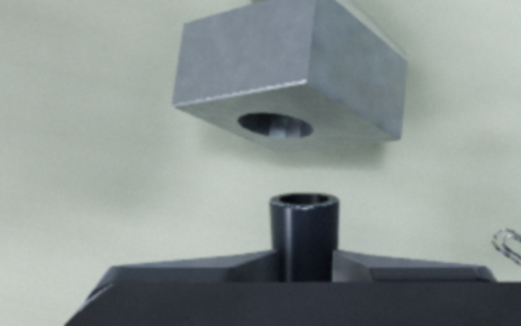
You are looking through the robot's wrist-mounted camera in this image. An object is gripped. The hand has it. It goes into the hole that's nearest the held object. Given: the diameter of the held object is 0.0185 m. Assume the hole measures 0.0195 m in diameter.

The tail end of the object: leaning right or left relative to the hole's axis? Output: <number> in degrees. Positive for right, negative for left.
8
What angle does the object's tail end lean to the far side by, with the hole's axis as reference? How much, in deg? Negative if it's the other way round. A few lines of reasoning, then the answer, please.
If it were straight, the object would be seen about 79° from end-on
It's seen about 102° from end-on
Its tail end leans 102 - 79 = 23° to the far side, so its leading end points to the near side
Answer: 23
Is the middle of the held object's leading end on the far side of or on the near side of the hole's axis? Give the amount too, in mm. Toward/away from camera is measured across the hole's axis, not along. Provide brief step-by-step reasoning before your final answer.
Leading end at (304, 199), hole at (275, 126)
Gap along the axis ≈ 17.0 mm
Pushed straight in, it lands at (311, 135)
Its miss has a component of 4.8 px to the far side
Scale that way ≈ 1.19 px/mm
Offset = 4.8 / 1.19 = 4.0 mm
Answer: 4.0 mm to the far side
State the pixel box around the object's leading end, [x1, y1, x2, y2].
[267, 192, 339, 206]
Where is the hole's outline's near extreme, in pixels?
(276, 113)
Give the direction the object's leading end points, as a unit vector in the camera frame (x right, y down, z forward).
[0.00, -0.97, -0.25]
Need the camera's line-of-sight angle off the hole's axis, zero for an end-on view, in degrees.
72
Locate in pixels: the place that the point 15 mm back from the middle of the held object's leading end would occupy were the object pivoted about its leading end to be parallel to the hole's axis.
(297, 256)
